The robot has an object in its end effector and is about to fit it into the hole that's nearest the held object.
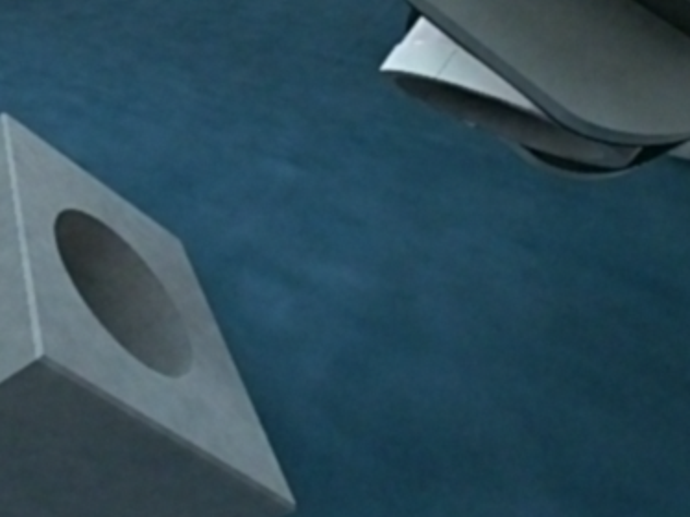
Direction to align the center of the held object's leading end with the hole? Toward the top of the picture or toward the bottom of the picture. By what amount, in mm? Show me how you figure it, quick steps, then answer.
Leading end at (489, 115), hole at (123, 286)
Gap along the axis ≈ 36.0 mm
Pushed straight in, it lands at (146, 323)
Its miss has a component of 43.3 px toward the bottom of the picture
Scale that way ≈ 9.5 px/mm
Offset = 43.3 / 9.5 = 4.6 mm
Answer: 4.6 mm up
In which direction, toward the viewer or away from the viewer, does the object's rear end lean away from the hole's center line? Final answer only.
away
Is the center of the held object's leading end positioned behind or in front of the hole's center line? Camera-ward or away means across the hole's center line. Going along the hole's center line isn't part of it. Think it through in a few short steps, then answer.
Leading end at (489, 115), hole at (123, 286)
Gap along the axis ≈ 36.0 mm
Pushed straight in, it lands at (146, 323)
Its miss has a component of 3.4 px toward the viewer
Scale that way ≈ 3.35 px/mm
Offset = 3.4 / 3.35 = 1.0 mm
Answer: in front
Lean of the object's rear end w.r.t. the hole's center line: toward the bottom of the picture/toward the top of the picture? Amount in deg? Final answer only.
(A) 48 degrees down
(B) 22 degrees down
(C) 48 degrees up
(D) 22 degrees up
D
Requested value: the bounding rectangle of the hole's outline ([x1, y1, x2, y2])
[54, 209, 192, 378]
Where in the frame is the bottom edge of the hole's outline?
(188, 373)
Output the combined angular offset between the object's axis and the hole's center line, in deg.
23
